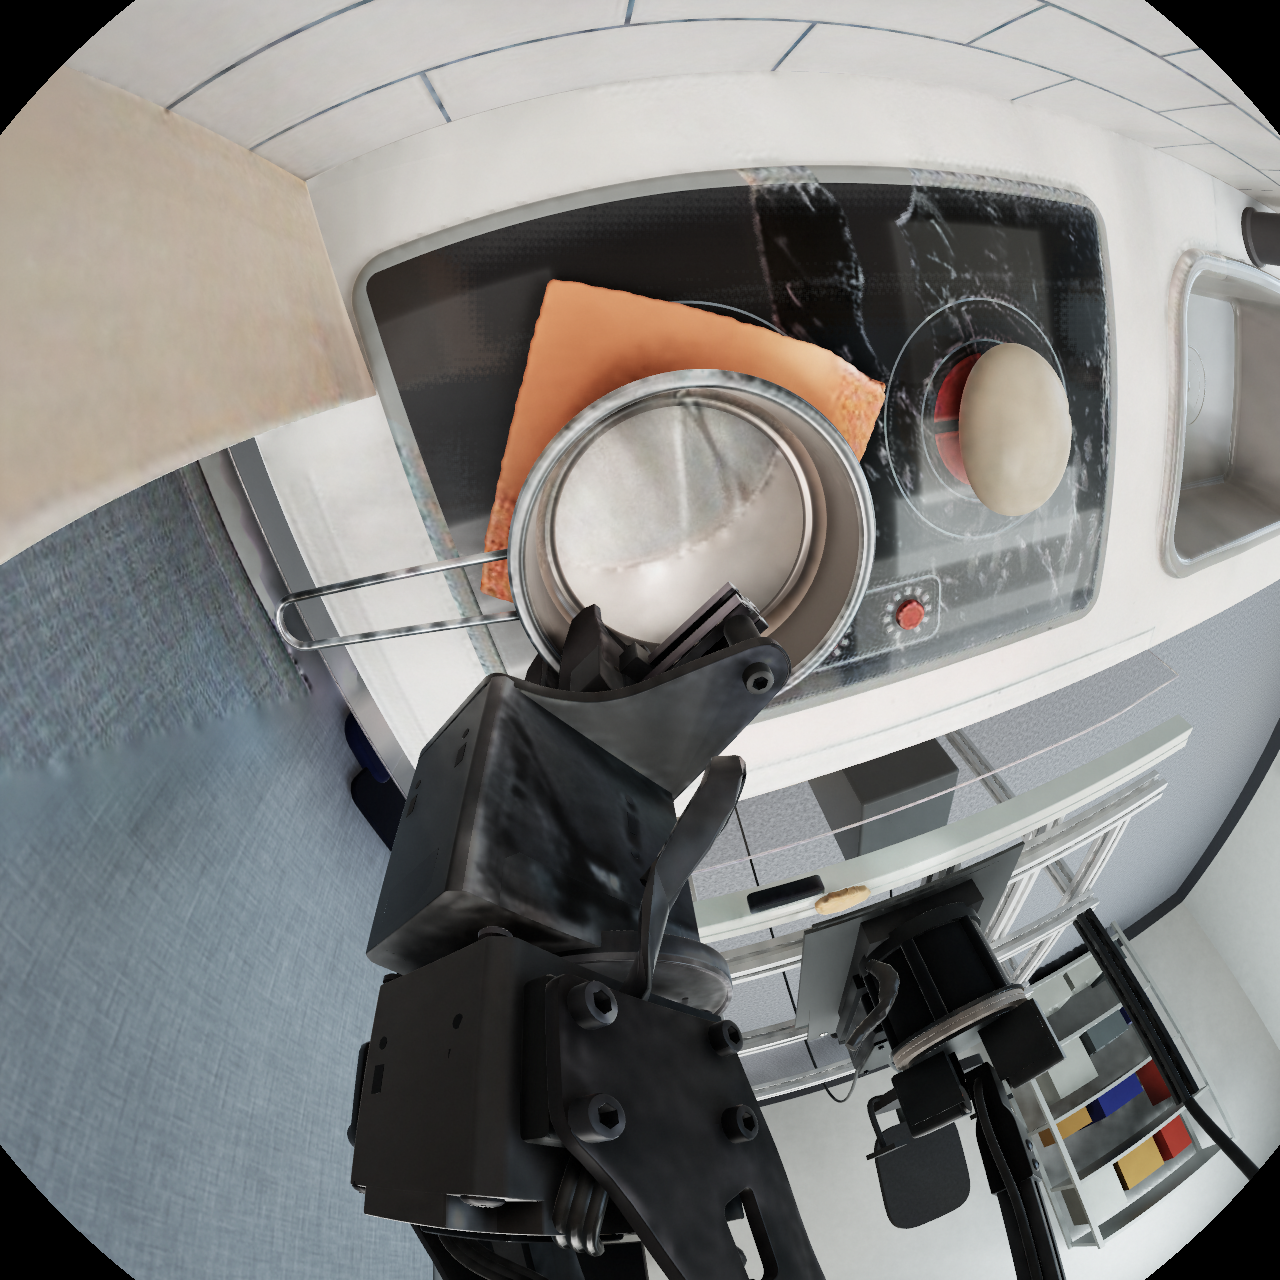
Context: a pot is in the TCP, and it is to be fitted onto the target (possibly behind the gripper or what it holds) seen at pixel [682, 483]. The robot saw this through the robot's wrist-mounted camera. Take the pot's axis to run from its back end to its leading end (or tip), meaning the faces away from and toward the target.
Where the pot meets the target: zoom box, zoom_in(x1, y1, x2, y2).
zoom_in(330, 140, 990, 800)
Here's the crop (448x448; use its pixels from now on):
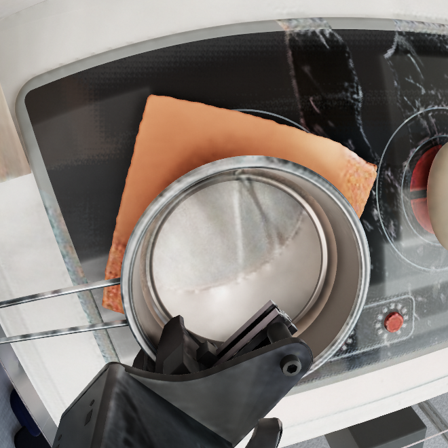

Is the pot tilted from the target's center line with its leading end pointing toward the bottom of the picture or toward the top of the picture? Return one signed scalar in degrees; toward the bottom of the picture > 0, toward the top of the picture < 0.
0.7

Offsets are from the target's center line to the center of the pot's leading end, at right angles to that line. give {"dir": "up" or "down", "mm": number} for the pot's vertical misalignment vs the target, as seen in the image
{"dir": "down", "mm": 14.8}

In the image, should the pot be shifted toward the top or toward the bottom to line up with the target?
Toward the top

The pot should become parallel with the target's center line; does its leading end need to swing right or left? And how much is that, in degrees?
Left, 0.2°
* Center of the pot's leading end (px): (239, 266)
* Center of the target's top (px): (239, 232)
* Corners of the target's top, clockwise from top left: (148, 83), (380, 161), (304, 355), (97, 315)
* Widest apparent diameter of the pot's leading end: 186 px
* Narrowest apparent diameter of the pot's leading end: 175 px
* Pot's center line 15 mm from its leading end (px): (246, 277)
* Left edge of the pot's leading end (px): (144, 270)
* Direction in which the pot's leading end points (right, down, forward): [-0.11, -0.48, 0.87]
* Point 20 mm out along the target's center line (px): (248, 244)
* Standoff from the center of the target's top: 2.4 mm
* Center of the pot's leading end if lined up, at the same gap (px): (240, 234)
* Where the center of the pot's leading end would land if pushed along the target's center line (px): (239, 264)
